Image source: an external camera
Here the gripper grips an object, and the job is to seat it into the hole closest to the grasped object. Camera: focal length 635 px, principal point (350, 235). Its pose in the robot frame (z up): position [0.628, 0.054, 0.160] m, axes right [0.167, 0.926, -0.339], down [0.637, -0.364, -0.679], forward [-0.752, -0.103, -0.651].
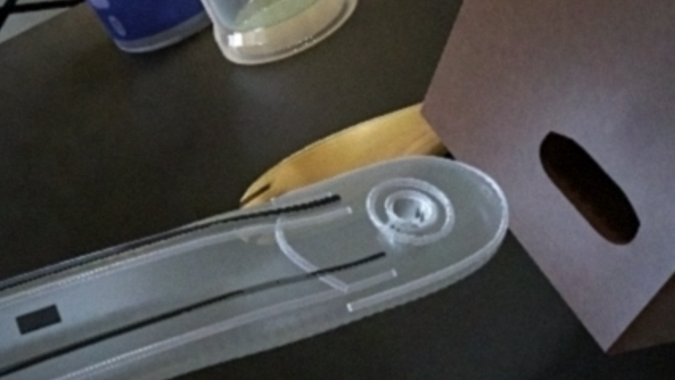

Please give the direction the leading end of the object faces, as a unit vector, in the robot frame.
[-0.38, 0.85, -0.36]
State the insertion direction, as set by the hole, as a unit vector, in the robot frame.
[-0.23, 0.80, -0.55]
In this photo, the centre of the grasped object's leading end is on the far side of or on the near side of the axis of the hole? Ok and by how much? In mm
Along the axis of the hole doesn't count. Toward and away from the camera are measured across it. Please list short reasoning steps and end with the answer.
Leading end at (491, 189), hole at (585, 185)
Gap along the axis ≈ 20.2 mm
Pushed straight in, it lands at (586, 185)
Its miss has a component of 1.3 px to the near side
Scale that way ≈ 4.68 px/mm
Offset = 1.3 / 4.68 = 0.3 mm
=> Near side, 0.3 mm
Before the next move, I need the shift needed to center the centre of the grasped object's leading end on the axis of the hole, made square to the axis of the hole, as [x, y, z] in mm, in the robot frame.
[-0.3, -0.1, 0.0]
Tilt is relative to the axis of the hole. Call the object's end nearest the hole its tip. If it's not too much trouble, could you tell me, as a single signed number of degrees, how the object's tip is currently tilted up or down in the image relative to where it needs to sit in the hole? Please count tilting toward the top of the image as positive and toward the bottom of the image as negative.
+14°
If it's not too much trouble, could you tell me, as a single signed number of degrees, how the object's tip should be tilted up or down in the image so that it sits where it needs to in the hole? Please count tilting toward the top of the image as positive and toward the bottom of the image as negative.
-14°
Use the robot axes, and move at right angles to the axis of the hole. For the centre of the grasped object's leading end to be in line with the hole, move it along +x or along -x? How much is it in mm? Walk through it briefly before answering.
Move toward the bottom of the picture ≈ -0.1 mm, along [0.59, -0.33, -0.73]
Move to the far side ≈ 0.3 mm, along [-0.77, -0.50, -0.40]
x: -0.1 × 0.59 + 0.3 × -0.77 = -0.3 mm
=> -x, 0.3 mm
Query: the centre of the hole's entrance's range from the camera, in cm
11.4 cm
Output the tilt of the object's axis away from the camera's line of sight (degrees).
51°
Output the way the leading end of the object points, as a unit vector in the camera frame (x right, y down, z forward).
[0.85, -0.31, 0.43]
